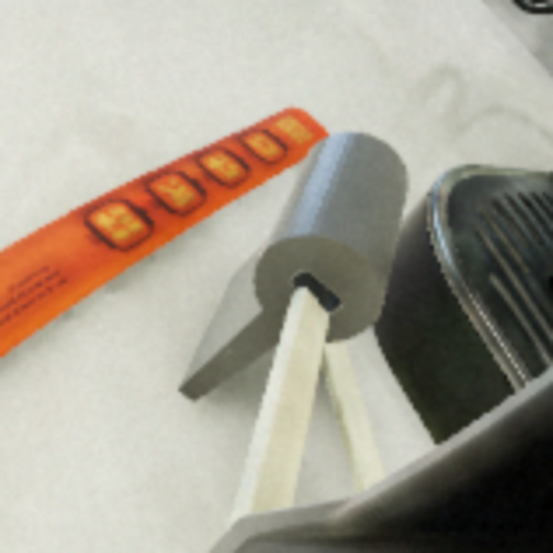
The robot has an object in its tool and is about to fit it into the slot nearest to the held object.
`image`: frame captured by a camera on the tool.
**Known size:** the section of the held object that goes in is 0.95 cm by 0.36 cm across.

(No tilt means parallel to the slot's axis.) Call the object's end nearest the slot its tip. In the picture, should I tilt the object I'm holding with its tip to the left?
No
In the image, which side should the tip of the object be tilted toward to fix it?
Right
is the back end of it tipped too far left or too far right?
right
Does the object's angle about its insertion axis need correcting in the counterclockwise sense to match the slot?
Yes.
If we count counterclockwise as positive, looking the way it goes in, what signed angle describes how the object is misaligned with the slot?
-14°
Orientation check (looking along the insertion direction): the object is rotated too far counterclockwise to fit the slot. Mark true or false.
False
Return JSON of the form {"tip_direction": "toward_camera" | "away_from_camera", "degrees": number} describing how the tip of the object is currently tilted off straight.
{"tip_direction": "away_from_camera", "degrees": 5}
